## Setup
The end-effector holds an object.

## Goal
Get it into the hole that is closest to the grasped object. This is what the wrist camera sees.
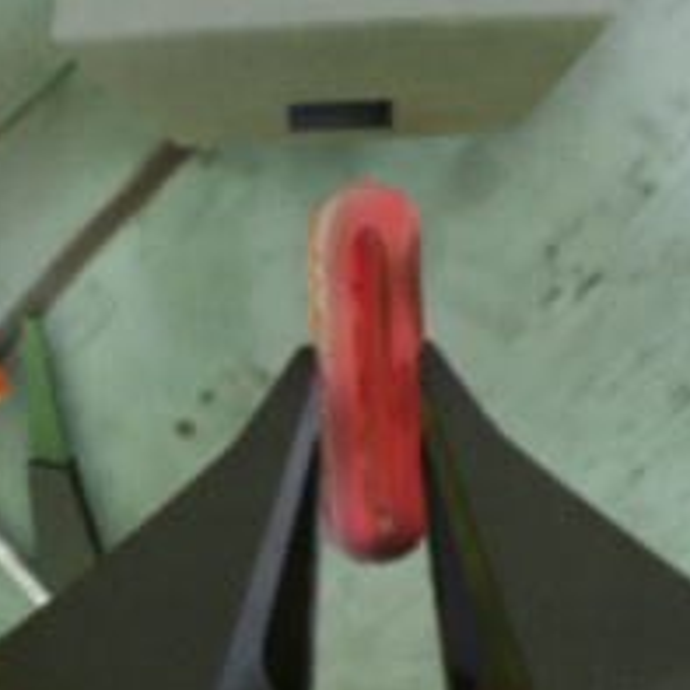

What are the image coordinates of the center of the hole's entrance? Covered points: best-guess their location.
(338, 117)
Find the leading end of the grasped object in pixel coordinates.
(358, 185)
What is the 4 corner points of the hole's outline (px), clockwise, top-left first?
(275, 104), (396, 99), (391, 127), (288, 132)
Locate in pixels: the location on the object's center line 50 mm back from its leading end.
(369, 470)
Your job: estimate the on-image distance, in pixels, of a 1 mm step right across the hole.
6.2
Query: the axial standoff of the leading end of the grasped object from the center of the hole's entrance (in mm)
10.1 mm
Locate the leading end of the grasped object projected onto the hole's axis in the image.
(340, 179)
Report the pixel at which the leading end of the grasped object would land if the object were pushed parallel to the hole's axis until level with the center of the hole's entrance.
(355, 127)
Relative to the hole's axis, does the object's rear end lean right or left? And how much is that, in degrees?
0°
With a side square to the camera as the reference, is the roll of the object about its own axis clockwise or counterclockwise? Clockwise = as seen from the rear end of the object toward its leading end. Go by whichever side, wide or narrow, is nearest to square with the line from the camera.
clockwise
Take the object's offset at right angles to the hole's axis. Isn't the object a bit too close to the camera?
No
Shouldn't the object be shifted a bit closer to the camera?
Yes
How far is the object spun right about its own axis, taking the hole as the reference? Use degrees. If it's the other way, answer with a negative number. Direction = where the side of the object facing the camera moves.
9
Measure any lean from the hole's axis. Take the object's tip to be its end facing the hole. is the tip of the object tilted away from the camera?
no
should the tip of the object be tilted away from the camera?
yes
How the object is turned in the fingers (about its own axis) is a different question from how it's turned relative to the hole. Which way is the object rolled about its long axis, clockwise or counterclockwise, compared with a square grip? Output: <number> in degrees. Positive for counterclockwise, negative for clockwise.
-9
